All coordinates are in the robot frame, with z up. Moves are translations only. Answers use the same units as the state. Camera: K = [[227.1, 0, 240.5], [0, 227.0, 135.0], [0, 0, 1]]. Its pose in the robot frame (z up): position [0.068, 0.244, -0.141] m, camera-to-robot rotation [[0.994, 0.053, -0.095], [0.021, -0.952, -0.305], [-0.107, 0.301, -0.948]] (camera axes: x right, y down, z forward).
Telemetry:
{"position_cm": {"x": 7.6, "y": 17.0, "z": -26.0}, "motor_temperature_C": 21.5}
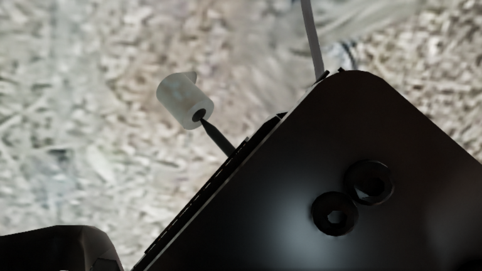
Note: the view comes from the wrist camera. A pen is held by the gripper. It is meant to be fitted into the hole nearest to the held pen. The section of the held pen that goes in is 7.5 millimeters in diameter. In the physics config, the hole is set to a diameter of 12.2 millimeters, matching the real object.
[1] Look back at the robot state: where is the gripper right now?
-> {"x": 7.6, "y": 17.0, "z": -26.0}
